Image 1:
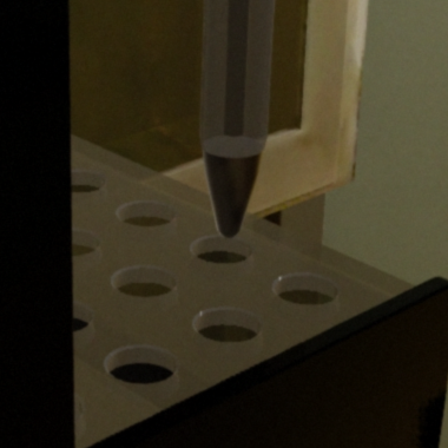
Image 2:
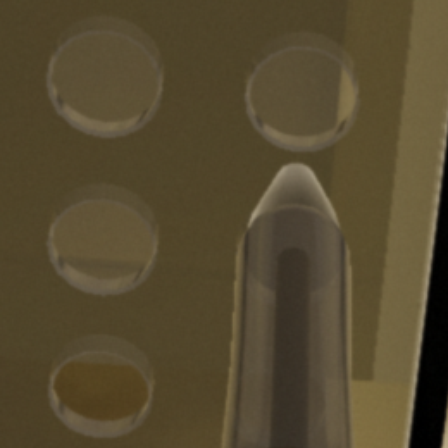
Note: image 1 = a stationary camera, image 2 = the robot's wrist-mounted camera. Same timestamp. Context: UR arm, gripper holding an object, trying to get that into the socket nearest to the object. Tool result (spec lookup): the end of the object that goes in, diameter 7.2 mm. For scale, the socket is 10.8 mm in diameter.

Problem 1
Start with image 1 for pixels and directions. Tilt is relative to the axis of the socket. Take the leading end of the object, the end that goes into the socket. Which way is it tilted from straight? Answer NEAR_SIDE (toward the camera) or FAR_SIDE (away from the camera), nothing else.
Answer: NEAR_SIDE
